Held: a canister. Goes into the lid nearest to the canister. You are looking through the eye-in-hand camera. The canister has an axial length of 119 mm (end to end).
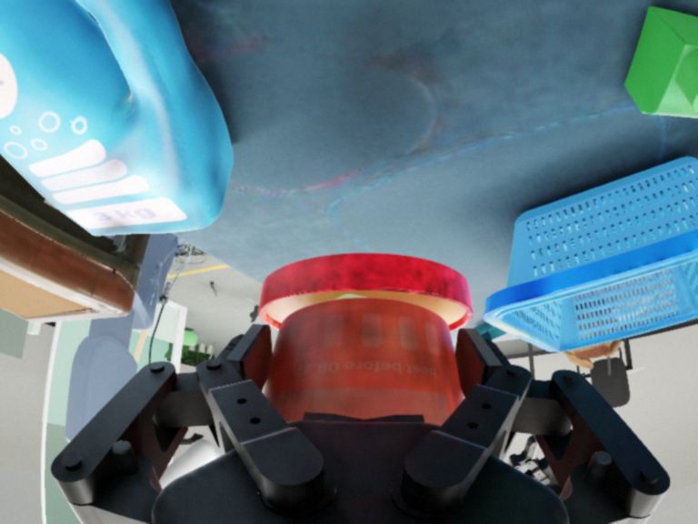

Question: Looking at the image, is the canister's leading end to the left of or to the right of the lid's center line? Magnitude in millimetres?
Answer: left, 0.6 mm
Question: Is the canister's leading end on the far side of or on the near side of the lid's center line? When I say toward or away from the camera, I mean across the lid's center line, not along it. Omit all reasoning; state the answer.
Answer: near side
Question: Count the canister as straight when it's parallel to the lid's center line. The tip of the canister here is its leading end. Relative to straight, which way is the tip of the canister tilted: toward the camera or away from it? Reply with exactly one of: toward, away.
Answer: away
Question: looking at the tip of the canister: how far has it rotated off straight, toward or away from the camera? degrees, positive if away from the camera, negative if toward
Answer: +11°
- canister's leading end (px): (364, 337)
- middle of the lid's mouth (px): (365, 324)
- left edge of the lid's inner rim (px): (266, 321)
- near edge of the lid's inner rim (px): (366, 290)
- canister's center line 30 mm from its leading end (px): (363, 396)
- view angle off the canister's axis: 67 deg
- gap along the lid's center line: 10.6 mm
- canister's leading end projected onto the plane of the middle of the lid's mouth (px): (364, 316)
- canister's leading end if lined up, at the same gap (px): (365, 343)
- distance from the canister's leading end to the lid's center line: 15.7 mm
